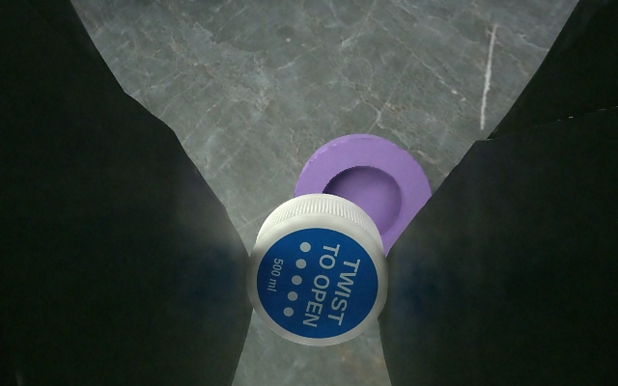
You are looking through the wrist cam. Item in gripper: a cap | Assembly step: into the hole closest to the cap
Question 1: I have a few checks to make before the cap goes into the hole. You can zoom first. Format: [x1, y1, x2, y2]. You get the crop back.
[150, 70, 460, 380]
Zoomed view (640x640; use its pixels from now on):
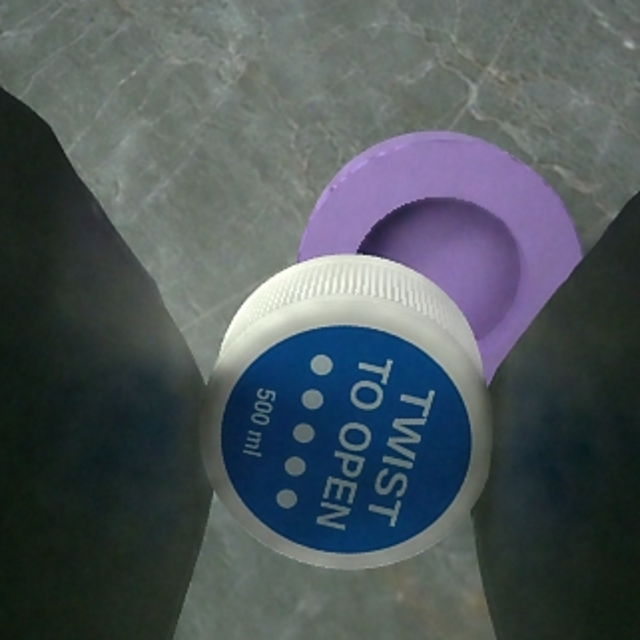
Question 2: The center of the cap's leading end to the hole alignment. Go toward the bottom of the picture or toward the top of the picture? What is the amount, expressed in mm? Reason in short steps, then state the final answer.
Leading end at x=349, y=380, hole at x=439, y=285
Gap along the axis ≈ 58.7 mm
Pushed straight in, it lands at x=358, y=263
Its miss has a component of 20.8 px toward the top of the picture
Scale that way ≈ 5.22 px/mm
Offset = 20.8 / 5.22 = 4.0 mm
Final answer: down, 4.0 mm
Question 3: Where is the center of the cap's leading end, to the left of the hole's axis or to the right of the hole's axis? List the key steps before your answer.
Leading end at x=349, y=380, hole at x=439, y=285
Gap along the axis ≈ 58.7 mm
Pushed straight in, it lands at x=358, y=263
Its miss has a component of 80.8 px to the left
Scale that way ≈ 5.4 px/mm
Offset = 80.8 / 5.4 = 15.0 mm
Final answer: left
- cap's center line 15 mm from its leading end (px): x=345, y=440
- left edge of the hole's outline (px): x=350, y=283
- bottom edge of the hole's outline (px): x=436, y=368
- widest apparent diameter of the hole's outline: 179 px
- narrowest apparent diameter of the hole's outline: 170 px
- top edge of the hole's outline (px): x=441, y=197
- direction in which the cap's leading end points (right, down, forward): [0.05, -0.25, 0.97]
